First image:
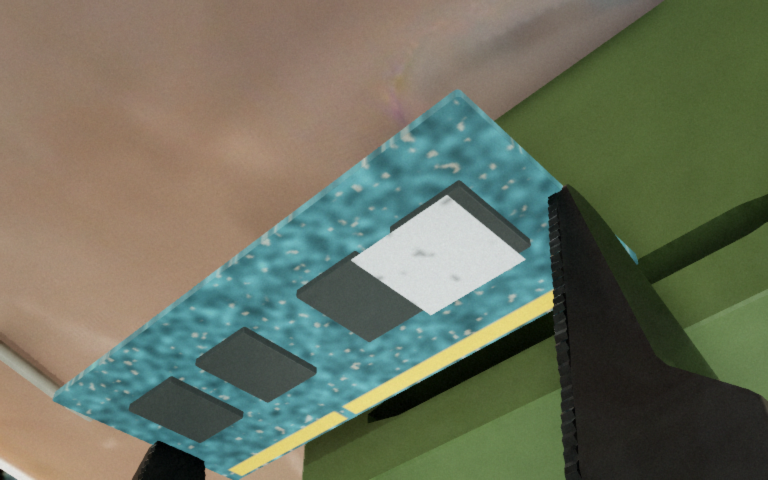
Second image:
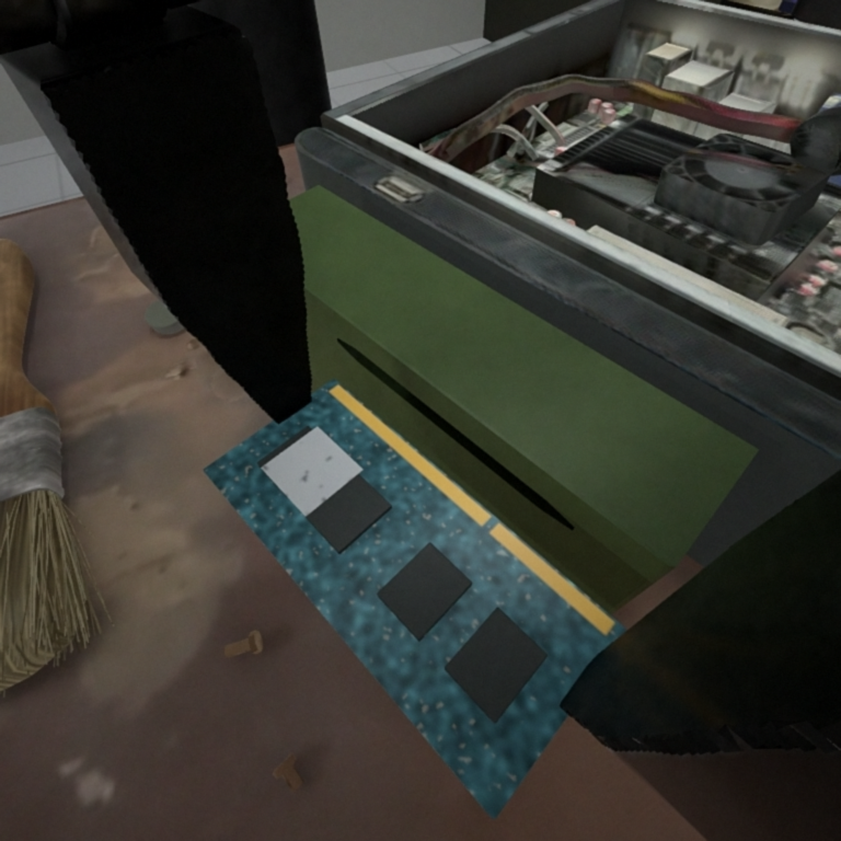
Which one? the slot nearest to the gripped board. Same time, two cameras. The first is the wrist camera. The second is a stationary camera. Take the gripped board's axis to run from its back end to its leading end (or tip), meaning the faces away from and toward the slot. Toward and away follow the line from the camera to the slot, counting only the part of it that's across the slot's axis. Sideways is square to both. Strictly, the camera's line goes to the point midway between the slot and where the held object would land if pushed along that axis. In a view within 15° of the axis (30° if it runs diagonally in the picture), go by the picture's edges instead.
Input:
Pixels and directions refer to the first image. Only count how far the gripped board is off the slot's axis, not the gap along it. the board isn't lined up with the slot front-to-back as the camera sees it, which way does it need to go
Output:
forward, toward the camera
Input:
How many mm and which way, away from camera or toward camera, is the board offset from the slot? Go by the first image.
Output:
2.4 mm away from the camera.
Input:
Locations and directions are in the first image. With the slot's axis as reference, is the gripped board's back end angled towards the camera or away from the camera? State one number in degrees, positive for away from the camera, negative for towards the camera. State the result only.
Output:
-1
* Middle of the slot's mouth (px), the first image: (553, 320)
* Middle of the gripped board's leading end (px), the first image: (405, 386)
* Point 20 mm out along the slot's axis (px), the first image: (456, 243)
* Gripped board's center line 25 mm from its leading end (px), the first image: (252, 294)
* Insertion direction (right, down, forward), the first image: [0.69, 0.51, 0.51]
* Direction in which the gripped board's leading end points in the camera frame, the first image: [0.69, 0.50, 0.52]
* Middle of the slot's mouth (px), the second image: (438, 421)
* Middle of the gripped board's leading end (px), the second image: (455, 484)
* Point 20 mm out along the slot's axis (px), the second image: (368, 480)
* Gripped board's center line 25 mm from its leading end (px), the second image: (345, 587)
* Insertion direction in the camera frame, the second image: [0.71, -0.59, 0.39]
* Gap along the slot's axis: 12.2 mm
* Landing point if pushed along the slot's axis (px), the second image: (500, 442)
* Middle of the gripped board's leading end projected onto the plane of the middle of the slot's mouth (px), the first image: (466, 424)
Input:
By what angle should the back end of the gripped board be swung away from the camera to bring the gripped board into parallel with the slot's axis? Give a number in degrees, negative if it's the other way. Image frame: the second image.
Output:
1
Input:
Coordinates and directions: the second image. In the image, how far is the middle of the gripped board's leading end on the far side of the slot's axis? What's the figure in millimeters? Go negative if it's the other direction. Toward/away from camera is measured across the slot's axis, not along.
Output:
-14.3
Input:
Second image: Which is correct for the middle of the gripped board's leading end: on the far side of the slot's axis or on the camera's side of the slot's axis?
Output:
Camera's side
